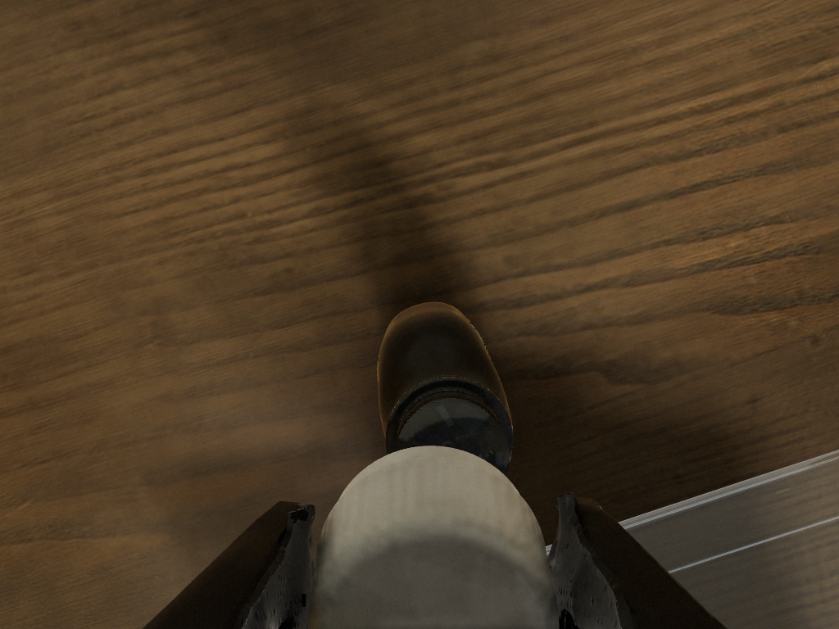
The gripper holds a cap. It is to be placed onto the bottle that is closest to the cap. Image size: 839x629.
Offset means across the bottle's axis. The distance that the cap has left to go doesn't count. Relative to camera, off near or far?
Near

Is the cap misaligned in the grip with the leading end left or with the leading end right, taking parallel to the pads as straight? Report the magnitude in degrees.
0.6 degrees left

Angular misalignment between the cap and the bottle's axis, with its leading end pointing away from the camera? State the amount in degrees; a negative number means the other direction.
-7.8

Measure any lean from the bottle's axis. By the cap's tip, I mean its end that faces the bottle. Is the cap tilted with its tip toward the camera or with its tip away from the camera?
It's tilted 7.8° with its tip toward the camera.

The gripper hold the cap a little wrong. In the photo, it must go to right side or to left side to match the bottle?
Right side
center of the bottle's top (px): x=452, y=458
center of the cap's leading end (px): x=430, y=538
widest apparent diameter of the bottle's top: 116 px
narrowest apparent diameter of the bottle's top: 111 px
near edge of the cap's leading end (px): x=420, y=444
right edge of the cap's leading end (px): x=531, y=529
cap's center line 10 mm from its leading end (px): x=432, y=579
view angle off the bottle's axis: 16.4 degrees
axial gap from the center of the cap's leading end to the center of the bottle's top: 46.3 mm
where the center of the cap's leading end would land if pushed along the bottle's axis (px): x=427, y=450
